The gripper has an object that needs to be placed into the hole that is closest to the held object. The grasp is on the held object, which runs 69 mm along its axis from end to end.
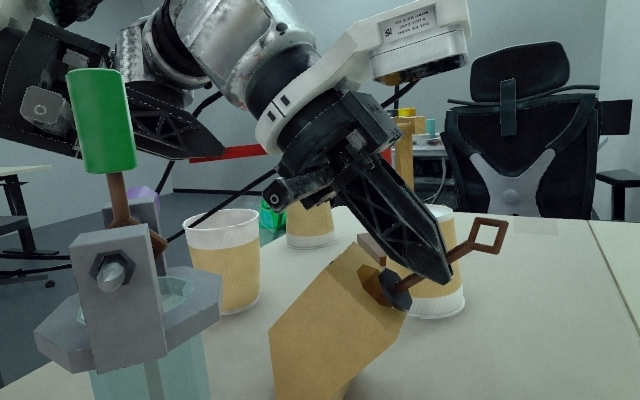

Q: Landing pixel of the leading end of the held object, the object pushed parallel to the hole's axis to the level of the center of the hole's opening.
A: (384, 299)

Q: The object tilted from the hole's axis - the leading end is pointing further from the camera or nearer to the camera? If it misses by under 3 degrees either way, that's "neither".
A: neither

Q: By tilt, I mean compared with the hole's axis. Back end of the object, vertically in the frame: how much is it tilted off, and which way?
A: 10.6°, down

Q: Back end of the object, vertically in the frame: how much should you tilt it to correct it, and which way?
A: 10.6°, up

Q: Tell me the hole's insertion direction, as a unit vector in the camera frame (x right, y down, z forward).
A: [-0.57, 0.71, 0.41]

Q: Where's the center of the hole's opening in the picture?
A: (378, 285)

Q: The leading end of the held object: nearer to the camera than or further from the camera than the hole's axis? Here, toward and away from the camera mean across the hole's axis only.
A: Nearer

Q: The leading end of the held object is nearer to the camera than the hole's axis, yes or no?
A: Yes

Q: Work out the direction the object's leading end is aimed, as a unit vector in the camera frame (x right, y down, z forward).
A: [-0.69, 0.57, 0.45]

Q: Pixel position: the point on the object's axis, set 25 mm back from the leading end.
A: (430, 268)

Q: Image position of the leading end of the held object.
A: (393, 290)

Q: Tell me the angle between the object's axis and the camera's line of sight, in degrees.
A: 64.6

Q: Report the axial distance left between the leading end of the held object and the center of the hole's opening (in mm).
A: 7.6
